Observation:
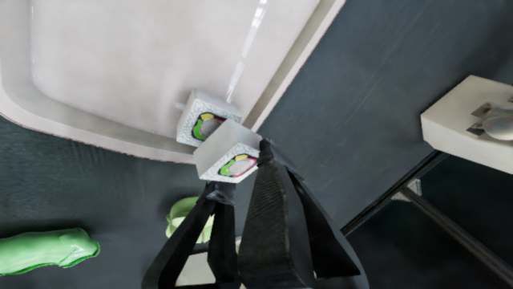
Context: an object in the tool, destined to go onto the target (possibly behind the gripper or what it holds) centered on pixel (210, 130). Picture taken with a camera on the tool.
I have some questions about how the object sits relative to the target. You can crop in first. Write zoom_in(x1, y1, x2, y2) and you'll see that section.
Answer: zoom_in(130, 80, 300, 250)
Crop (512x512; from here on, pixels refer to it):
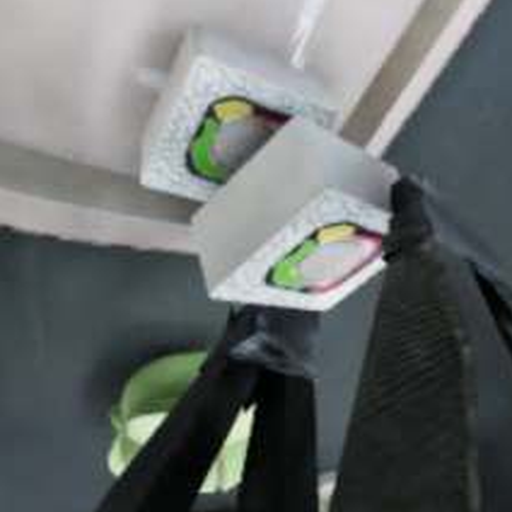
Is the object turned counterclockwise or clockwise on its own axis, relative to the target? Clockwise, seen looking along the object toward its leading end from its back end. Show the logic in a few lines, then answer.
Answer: Across its leading end, its midline runs from (250, 234) to (352, 142)
Matched to the target, that would run from (263, 236) to (340, 137)
So it's rolled about 12° clockwise
So: clockwise
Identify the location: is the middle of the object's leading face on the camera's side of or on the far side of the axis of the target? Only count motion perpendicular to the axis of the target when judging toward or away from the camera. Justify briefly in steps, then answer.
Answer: Leading end at (298, 190), target at (243, 150)
Gap along the axis ≈ 11.0 mm
Pushed straight on, it lands at (290, 165)
Its miss has a component of 26.4 px away from the camera
Scale that way ≈ 3.29 px/mm
Offset = 26.4 / 3.29 = 8.0 mm
So: far side
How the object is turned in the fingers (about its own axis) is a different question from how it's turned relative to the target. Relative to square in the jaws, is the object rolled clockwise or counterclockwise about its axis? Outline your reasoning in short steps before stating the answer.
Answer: Across its leading end, its midline runs from (250, 234) to (352, 142)
Square in the fingers, that would run from (255, 235) to (348, 140)
So it's rolled about 5° clockwise
So: clockwise
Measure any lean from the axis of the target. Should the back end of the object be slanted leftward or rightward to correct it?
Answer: It should be slanted leftward.
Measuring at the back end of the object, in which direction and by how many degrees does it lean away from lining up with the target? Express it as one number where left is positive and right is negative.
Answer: -3°
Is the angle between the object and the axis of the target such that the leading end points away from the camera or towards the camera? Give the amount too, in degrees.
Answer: towards, 14 deg
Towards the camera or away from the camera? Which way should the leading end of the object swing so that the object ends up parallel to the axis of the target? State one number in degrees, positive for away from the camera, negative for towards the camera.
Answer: 14
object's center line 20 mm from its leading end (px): (325, 258)
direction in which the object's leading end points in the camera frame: [-0.39, -0.75, 0.53]
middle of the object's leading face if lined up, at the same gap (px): (249, 176)
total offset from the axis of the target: 12.8 mm
